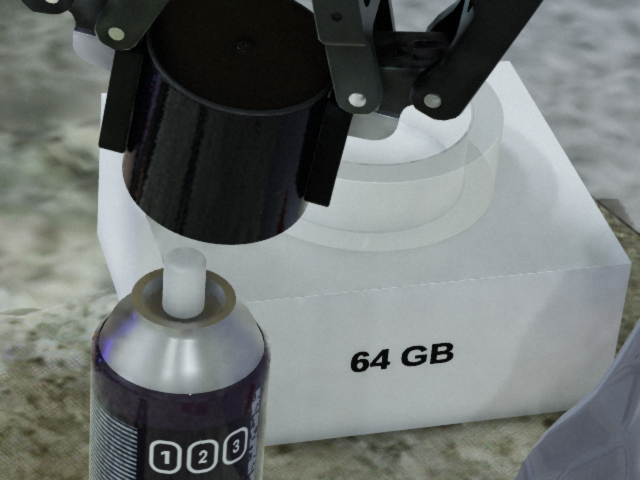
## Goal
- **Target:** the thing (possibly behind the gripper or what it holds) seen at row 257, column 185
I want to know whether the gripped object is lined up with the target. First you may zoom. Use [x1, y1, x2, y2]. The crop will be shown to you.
[40, 0, 370, 330]
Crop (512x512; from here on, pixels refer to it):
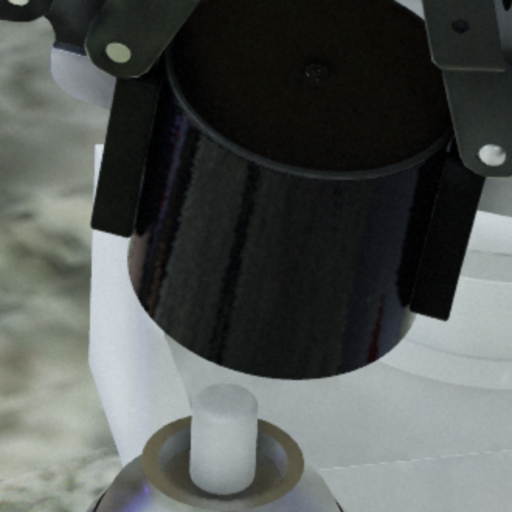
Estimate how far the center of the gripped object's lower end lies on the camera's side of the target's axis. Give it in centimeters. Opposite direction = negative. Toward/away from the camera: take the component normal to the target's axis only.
0.71
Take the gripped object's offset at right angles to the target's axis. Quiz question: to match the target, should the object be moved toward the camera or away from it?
Away from it
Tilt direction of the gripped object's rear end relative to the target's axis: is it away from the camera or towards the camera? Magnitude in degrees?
9 deg towards
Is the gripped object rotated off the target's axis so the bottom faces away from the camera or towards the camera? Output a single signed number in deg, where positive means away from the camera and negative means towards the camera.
9
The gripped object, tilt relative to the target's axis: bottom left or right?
Left
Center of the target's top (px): [226, 399]
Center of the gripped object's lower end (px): [274, 273]
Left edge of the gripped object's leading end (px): [127, 253]
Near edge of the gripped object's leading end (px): [266, 378]
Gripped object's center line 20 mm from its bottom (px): [291, 190]
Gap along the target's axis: 3.31 cm
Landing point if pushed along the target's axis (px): [265, 424]
